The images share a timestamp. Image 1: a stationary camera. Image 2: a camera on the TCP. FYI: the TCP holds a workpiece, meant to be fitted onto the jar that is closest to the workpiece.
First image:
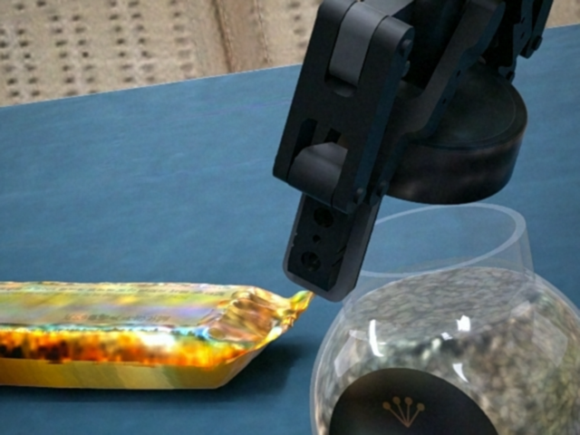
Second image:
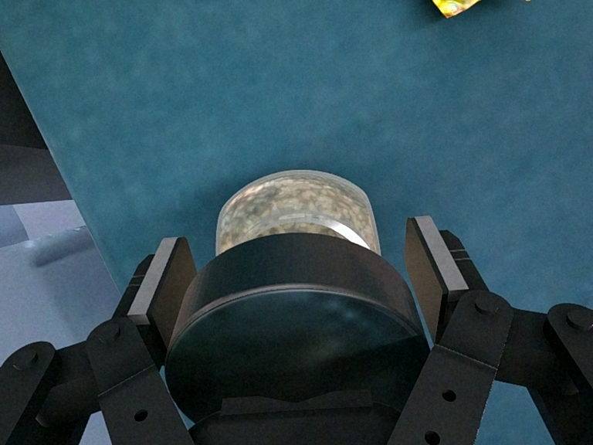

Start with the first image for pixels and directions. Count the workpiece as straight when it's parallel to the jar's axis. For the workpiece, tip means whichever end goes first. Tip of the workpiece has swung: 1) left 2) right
1
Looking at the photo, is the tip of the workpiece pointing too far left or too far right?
It's pointing too far left.
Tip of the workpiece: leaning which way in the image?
Left
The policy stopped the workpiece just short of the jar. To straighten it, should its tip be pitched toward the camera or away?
Its tip should be pitched toward the camera.
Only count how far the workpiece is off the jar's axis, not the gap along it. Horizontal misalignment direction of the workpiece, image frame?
left
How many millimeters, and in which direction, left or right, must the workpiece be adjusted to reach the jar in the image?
1 mm, right
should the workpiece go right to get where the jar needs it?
yes
